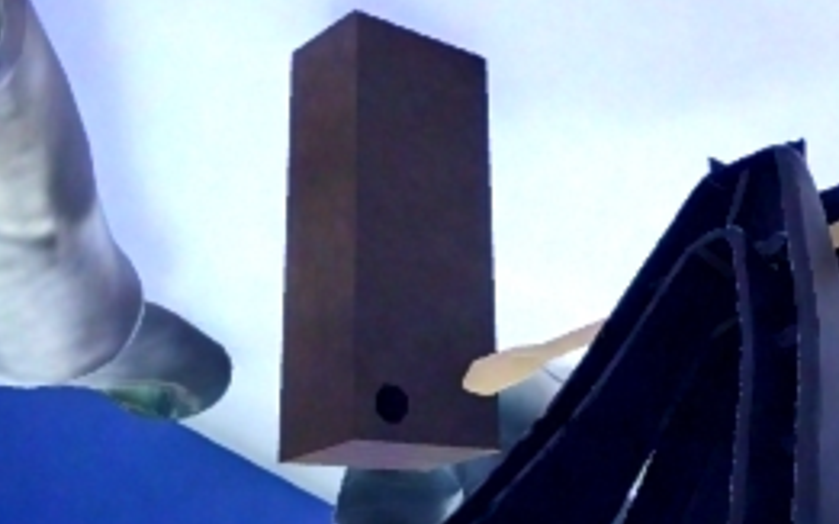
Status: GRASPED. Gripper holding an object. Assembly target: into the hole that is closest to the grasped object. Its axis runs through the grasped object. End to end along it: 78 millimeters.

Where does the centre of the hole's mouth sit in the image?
[391, 403]
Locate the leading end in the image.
[467, 383]
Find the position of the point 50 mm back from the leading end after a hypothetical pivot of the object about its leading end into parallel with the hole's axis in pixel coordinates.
[751, 291]
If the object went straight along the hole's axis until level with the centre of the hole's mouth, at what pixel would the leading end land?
[404, 404]
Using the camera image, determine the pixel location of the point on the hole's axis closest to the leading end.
[454, 383]
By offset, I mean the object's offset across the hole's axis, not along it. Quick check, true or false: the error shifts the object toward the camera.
False
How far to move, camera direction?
2.1 mm toward the camera.
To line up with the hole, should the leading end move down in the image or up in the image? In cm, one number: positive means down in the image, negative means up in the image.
-0.06
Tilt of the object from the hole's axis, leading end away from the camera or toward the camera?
toward
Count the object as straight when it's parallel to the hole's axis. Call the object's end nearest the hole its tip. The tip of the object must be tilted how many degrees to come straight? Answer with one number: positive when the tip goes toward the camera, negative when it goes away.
-2°
